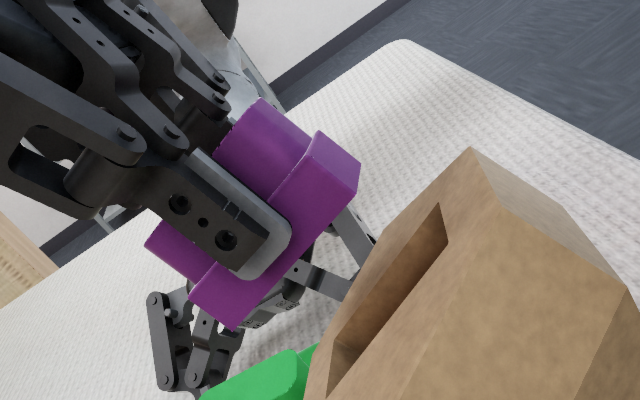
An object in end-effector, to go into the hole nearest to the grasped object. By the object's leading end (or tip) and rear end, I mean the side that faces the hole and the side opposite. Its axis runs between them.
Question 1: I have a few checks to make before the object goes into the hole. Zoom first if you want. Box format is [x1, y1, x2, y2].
[120, 20, 500, 400]
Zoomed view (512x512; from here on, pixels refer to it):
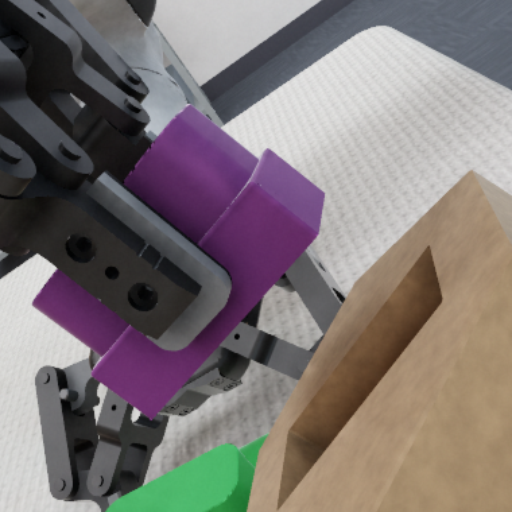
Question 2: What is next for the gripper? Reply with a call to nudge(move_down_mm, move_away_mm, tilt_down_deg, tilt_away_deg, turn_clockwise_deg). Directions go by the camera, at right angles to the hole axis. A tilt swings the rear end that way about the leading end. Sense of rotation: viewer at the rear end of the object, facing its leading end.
nudge(0.0, 0.1, 6, 3, -1)
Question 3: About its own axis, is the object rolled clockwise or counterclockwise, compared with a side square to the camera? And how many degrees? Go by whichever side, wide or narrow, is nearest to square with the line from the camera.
25° clockwise
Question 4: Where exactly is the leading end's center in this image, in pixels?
(239, 304)
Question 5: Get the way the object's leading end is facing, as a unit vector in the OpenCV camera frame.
[0.78, 0.61, 0.14]
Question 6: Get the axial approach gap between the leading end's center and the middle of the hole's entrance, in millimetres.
34
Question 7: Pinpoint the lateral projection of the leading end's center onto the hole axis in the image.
(239, 304)
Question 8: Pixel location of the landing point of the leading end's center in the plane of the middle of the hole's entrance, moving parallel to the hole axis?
(354, 375)
